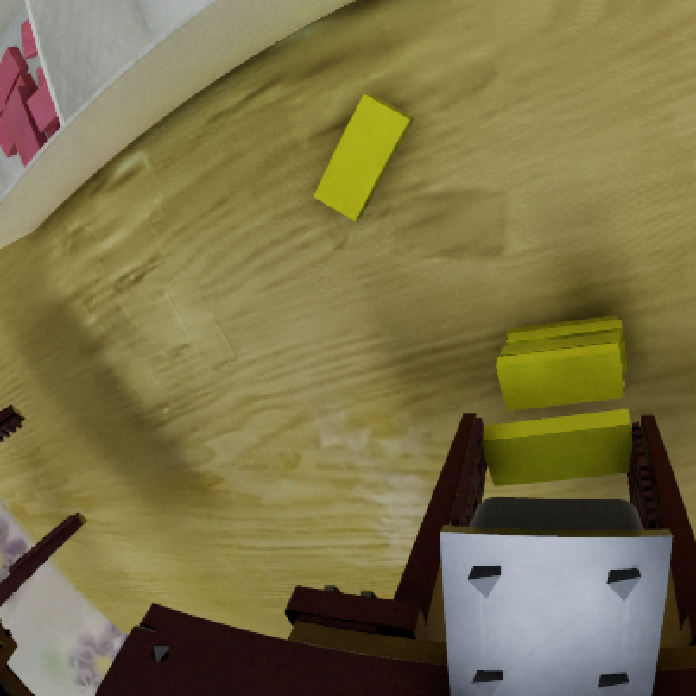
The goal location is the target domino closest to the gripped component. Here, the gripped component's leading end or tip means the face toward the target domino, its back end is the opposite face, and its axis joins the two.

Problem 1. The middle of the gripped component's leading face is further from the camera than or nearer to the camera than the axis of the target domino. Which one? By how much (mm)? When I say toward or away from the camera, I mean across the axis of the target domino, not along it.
0 mm

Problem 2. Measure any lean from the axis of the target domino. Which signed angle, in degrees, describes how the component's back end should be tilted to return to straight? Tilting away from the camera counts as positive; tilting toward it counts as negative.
-2°
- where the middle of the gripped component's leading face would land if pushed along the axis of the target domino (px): (560, 383)
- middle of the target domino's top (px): (561, 382)
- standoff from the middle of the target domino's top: 34 mm

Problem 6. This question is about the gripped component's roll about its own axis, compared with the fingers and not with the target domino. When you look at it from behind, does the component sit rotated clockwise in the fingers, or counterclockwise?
counterclockwise

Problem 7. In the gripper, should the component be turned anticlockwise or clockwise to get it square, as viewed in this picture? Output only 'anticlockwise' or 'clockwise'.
clockwise

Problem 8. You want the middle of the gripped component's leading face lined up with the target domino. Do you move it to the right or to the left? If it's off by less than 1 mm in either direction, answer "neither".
neither
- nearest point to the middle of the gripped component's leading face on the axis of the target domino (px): (559, 440)

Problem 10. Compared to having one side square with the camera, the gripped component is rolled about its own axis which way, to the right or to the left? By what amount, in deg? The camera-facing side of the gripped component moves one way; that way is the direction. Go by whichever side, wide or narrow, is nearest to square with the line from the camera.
10° left
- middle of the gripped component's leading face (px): (559, 441)
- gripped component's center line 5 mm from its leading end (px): (558, 452)
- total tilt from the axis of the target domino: 2°
